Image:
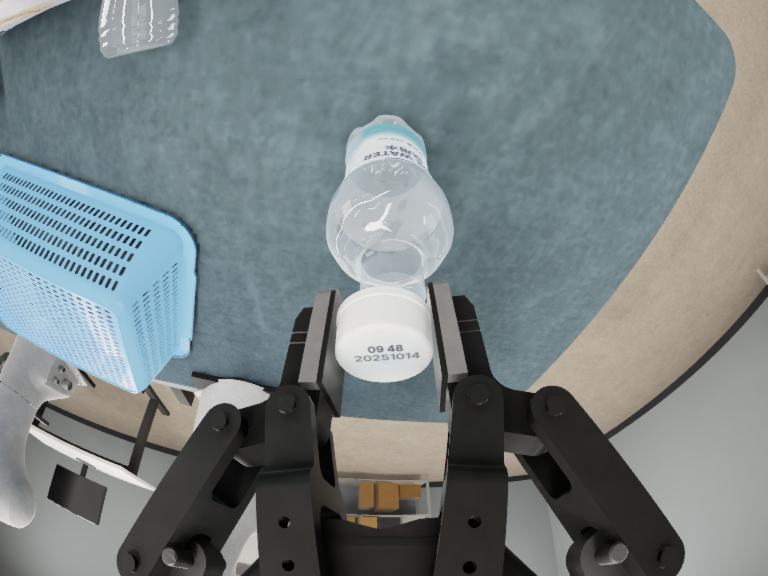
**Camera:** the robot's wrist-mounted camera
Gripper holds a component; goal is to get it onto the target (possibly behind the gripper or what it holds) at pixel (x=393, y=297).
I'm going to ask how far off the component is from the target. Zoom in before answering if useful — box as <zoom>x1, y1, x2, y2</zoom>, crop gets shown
<zoom>280, 190, 460, 370</zoom>
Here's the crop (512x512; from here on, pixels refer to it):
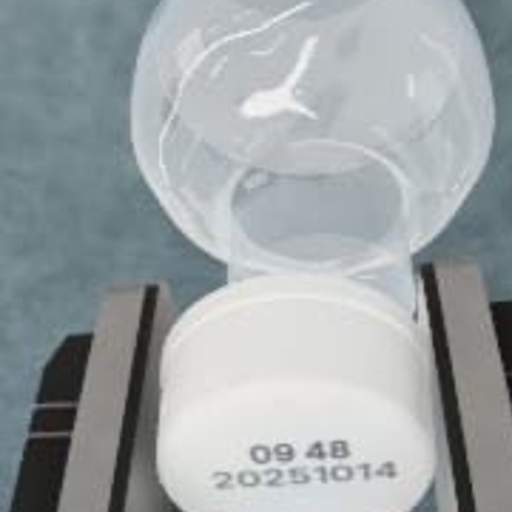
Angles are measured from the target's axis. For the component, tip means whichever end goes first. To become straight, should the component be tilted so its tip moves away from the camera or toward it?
It should be tilted so its tip moves toward the camera.
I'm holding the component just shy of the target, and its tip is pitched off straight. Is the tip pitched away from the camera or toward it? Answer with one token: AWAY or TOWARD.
AWAY
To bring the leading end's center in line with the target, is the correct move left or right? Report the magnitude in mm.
Right, 3.4 mm
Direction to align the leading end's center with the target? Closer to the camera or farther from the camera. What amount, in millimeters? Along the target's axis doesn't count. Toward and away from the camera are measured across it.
Farther, 7.0 mm
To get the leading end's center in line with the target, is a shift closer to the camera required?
No
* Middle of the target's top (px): x=321, y=305
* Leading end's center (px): x=295, y=371
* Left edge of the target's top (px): x=226, y=308
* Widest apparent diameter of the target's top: 189 px
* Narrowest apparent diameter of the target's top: 133 px
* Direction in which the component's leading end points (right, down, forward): [0.00, -0.67, 0.74]
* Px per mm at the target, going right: 7.6
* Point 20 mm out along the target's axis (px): x=327, y=427
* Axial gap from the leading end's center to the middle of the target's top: 17.3 mm
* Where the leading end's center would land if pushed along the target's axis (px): x=293, y=267
